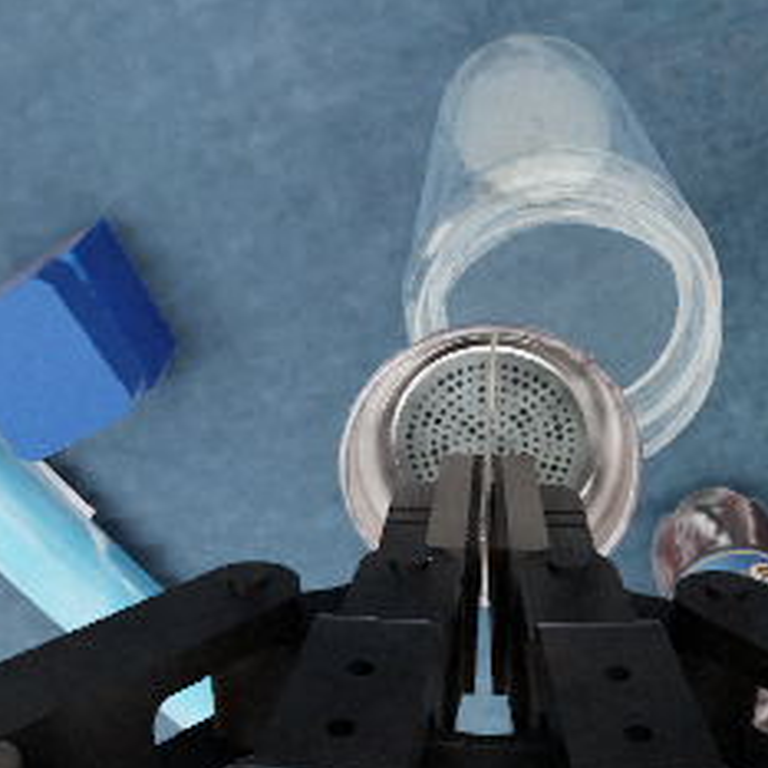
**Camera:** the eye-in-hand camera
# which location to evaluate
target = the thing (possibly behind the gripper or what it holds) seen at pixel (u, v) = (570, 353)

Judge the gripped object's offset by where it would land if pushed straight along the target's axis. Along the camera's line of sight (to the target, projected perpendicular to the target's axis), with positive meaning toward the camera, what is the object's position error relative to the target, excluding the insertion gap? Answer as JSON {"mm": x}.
{"mm": -9}
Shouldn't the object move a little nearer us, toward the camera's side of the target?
Yes
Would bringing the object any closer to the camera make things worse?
No
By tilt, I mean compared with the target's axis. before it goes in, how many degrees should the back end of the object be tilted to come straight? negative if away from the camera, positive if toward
-12°
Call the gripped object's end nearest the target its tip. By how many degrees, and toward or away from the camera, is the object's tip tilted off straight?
12 degrees, away from the camera.
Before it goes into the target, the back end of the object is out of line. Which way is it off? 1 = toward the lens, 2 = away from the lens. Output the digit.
1
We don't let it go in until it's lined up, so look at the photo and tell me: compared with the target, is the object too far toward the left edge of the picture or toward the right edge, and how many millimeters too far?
Toward the left edge, 16 mm
